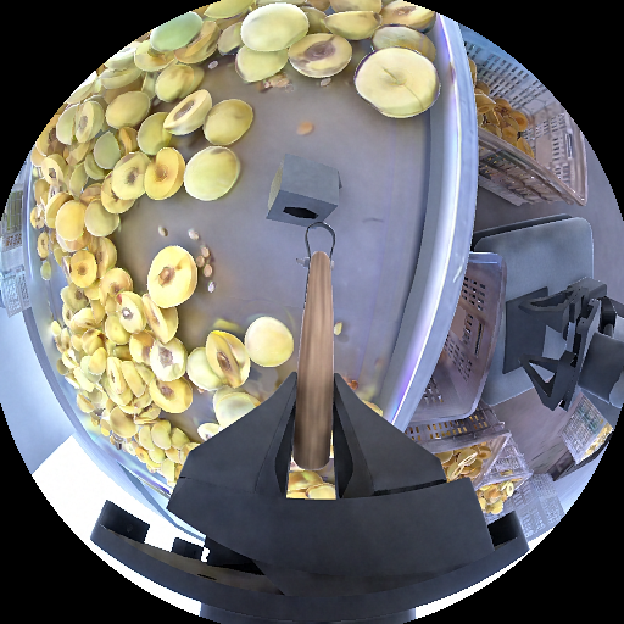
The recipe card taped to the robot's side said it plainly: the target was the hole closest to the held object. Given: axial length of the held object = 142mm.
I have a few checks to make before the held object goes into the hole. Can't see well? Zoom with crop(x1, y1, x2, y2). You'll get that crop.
crop(230, 160, 380, 310)
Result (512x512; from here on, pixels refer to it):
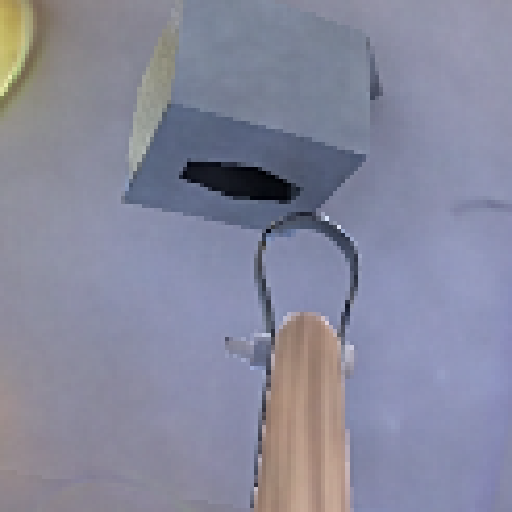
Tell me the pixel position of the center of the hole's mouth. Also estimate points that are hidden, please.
[241, 182]
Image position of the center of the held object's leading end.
[309, 219]
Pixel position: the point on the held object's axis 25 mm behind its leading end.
[305, 331]
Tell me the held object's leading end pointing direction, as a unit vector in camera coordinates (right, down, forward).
[0.04, -0.96, 0.27]
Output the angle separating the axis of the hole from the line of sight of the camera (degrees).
56°
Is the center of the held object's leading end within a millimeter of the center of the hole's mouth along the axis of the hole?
no
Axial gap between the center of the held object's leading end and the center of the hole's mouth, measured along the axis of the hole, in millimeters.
8.2 mm
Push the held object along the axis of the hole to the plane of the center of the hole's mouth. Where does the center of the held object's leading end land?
[309, 183]
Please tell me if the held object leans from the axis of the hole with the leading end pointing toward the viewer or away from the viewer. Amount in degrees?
away, 8°
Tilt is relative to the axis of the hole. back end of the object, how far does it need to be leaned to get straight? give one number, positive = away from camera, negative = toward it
+8°
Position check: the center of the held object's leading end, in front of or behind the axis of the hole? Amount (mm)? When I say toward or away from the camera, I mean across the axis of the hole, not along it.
in front, 0.4 mm
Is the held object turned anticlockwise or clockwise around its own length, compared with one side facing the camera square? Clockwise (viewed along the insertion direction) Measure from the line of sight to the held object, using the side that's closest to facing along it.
clockwise
